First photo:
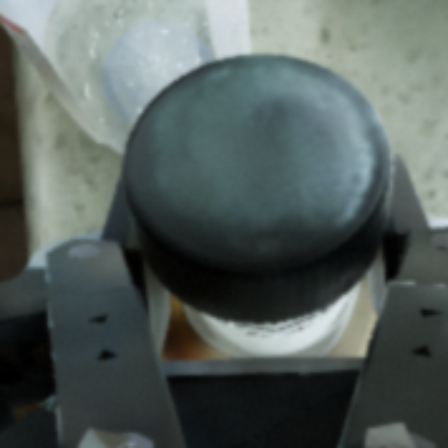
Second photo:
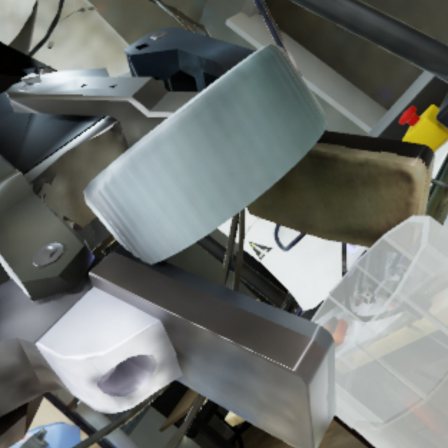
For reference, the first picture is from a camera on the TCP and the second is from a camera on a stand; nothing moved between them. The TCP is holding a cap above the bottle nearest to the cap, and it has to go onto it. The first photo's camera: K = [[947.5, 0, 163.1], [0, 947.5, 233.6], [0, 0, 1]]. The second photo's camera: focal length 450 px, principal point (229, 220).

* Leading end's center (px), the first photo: (259, 210)
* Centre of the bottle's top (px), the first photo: (265, 239)
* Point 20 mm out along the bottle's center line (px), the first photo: (264, 220)
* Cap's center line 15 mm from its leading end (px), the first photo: (255, 156)
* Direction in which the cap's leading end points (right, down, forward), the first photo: [0.13, 0.52, 0.85]
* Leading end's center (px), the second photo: (229, 189)
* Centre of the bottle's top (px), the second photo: (354, 294)
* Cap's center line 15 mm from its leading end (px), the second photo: (176, 119)
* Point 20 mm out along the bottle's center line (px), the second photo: (263, 221)
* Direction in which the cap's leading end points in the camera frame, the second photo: [0.60, 0.77, 0.22]
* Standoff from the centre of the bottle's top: 28 mm
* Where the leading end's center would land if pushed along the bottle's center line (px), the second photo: (357, 291)
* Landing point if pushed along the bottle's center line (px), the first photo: (262, 238)
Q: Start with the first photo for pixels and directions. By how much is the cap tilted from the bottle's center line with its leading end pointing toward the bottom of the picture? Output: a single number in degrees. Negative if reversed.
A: 22
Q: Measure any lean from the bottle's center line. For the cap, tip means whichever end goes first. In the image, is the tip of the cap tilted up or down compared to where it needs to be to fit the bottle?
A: down
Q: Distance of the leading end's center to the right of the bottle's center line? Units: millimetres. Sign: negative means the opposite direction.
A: -1
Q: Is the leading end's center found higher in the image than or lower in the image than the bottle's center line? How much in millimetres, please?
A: 0 mm
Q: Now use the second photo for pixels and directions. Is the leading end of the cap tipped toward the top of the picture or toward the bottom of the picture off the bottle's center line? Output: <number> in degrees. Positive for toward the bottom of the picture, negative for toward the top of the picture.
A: 14
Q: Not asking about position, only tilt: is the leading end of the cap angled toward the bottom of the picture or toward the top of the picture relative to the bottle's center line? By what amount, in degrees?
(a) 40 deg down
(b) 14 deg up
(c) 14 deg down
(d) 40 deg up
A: c
